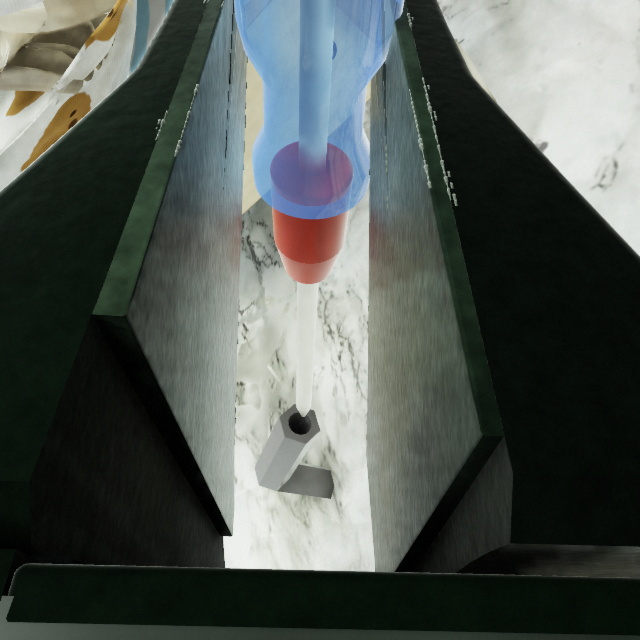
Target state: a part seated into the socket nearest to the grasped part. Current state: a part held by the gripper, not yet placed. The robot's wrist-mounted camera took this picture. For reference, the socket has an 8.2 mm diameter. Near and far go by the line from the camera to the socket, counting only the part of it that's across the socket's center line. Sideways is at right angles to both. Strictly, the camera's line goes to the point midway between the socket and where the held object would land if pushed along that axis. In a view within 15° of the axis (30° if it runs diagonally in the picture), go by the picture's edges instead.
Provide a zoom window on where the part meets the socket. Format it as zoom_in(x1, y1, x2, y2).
zoom_in(250, 370, 350, 470)
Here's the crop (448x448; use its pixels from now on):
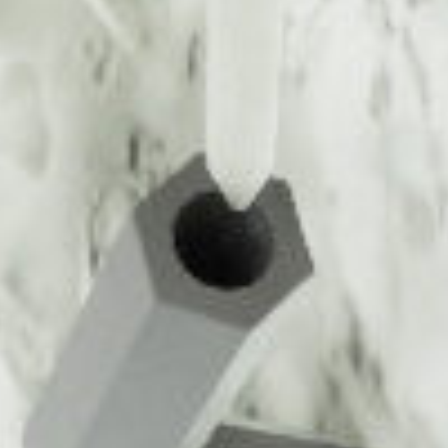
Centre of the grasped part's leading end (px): (239, 202)
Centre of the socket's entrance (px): (223, 239)
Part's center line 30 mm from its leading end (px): (245, 22)
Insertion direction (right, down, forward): [-0.26, 0.55, 0.80]
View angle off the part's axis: 22 deg
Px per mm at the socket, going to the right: 13.1
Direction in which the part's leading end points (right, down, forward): [-0.04, 0.52, 0.85]
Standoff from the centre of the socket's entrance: 7.3 mm
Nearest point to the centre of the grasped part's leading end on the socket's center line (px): (246, 199)
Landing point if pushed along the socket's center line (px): (216, 242)
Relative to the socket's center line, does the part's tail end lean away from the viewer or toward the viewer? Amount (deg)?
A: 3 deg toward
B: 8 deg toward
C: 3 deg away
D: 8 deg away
B
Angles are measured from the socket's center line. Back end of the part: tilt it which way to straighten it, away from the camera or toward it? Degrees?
Away from the camera, 8°
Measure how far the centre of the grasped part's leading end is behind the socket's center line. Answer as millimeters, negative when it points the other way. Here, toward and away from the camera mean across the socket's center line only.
-0.5
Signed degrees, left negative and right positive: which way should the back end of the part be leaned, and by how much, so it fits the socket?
+10°
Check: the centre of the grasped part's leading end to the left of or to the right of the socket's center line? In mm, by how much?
Left, 0.4 mm
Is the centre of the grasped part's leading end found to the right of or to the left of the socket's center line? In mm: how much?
Left, 0.4 mm
